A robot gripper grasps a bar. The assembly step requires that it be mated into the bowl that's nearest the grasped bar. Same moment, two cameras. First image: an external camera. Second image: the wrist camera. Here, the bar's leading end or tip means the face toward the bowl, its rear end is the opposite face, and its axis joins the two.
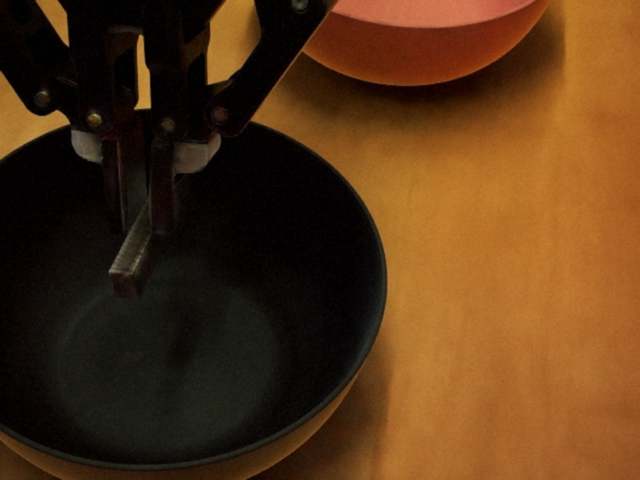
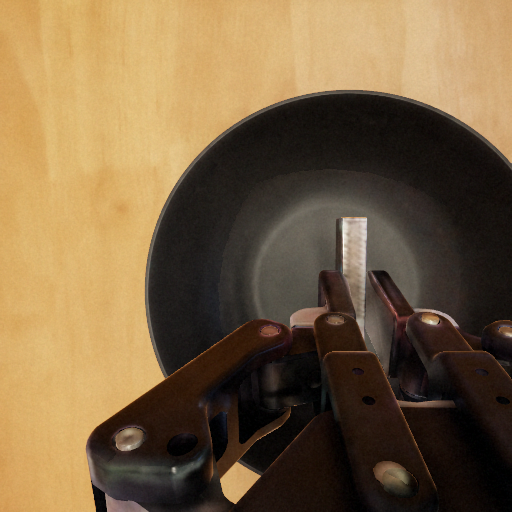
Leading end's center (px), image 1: (153, 242)
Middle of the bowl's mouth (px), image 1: (159, 265)
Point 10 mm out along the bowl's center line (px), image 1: (157, 248)
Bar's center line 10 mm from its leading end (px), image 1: (149, 222)
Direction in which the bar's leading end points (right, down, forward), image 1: [0.05, 0.72, 0.69]
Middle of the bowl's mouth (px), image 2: (341, 290)
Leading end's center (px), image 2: (346, 292)
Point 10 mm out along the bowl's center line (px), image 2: (342, 291)
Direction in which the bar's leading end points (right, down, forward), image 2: [0.00, -0.05, 1.00]
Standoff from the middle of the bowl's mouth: 12.9 mm
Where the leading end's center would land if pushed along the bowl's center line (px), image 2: (344, 290)
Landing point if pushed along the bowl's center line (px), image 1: (156, 264)
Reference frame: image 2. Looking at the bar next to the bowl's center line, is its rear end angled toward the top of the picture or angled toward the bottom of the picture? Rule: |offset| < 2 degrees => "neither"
Down
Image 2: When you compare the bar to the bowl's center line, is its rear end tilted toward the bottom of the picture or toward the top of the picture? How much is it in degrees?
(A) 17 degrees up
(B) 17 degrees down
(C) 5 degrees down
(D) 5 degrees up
C
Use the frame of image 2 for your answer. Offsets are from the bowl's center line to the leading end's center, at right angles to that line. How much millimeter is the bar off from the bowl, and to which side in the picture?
1.3 mm to the right
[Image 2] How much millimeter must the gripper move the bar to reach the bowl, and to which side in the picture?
1.3 mm to the left
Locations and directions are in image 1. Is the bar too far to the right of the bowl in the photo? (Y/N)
N
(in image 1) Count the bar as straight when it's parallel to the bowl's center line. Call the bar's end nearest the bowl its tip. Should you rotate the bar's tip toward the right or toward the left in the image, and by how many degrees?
Toward the left, 5°
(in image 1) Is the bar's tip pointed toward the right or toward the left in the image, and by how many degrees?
Toward the right, 5°
